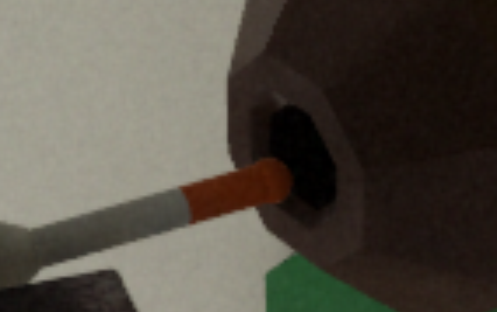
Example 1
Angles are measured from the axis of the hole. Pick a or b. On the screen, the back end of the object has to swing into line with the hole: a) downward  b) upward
a

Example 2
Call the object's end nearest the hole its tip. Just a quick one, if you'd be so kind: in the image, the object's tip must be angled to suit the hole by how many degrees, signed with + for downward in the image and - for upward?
-6°

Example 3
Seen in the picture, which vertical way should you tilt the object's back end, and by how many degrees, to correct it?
Down, 6°

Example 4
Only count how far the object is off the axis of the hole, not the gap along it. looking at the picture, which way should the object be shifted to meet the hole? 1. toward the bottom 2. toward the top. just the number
2

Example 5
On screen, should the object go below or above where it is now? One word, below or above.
above

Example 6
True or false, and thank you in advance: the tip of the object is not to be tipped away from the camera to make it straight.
False

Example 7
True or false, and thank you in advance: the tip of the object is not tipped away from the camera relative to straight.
True

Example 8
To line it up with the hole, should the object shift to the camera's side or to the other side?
the other side

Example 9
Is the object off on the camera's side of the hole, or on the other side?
the camera's side
